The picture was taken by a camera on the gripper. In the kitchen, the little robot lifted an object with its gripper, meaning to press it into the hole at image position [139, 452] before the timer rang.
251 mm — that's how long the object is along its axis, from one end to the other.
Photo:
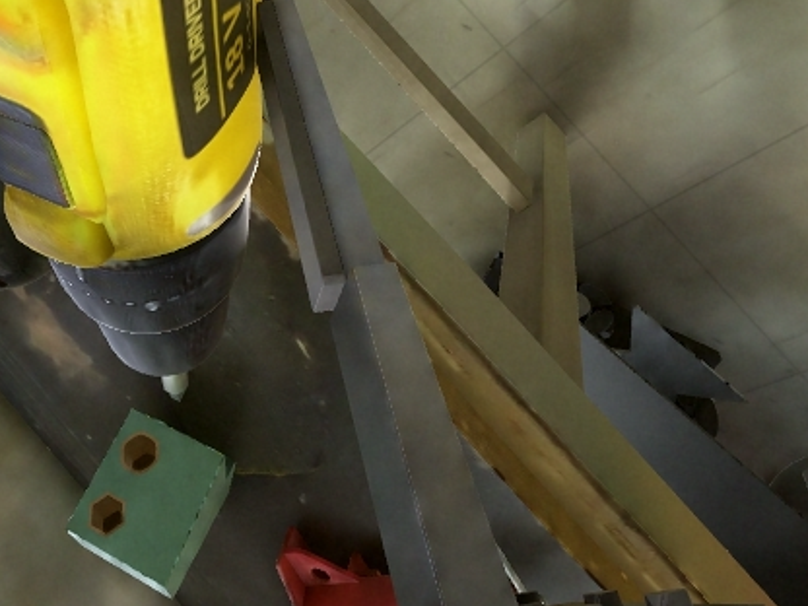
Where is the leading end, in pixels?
(178, 399)

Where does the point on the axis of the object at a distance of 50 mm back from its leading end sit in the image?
(168, 348)

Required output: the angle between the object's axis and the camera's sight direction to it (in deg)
19°

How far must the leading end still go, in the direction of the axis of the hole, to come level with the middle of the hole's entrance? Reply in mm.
Unclear at this size: roughly 16 to 47 mm. A closer look would help.

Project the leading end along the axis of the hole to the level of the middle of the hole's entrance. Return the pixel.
(182, 420)

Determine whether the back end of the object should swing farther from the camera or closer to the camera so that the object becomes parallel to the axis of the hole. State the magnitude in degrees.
0°

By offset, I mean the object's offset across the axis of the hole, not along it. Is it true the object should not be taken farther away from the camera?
Yes

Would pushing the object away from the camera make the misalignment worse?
Yes
